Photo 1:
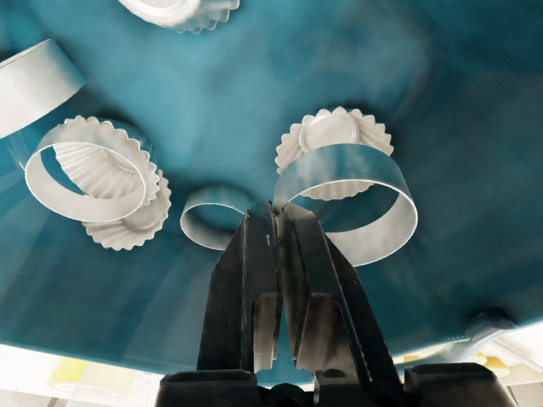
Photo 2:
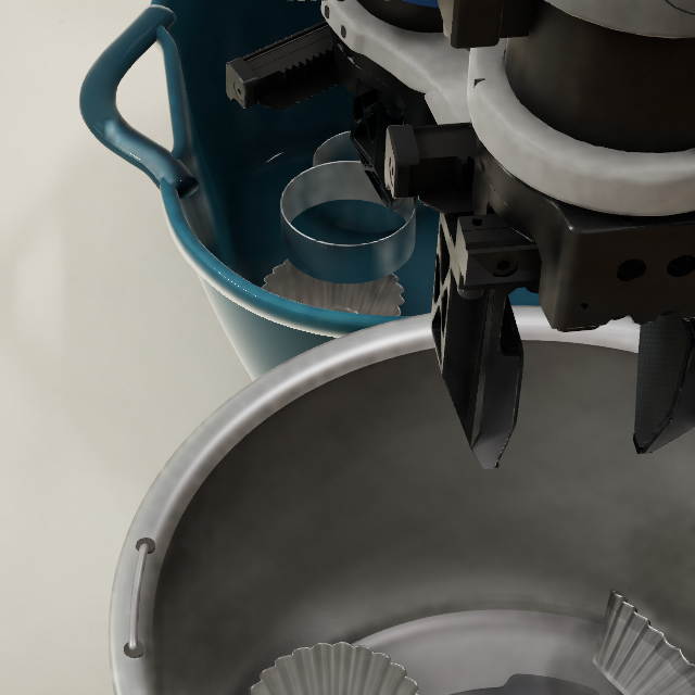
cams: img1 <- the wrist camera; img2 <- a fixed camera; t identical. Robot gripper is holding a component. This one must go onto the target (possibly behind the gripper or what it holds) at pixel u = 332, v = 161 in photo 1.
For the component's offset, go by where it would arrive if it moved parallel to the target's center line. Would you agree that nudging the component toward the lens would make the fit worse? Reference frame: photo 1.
Yes
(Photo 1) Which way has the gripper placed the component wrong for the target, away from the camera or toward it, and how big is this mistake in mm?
Toward the camera, 7.4 mm.
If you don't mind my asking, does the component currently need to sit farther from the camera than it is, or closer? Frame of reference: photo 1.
farther
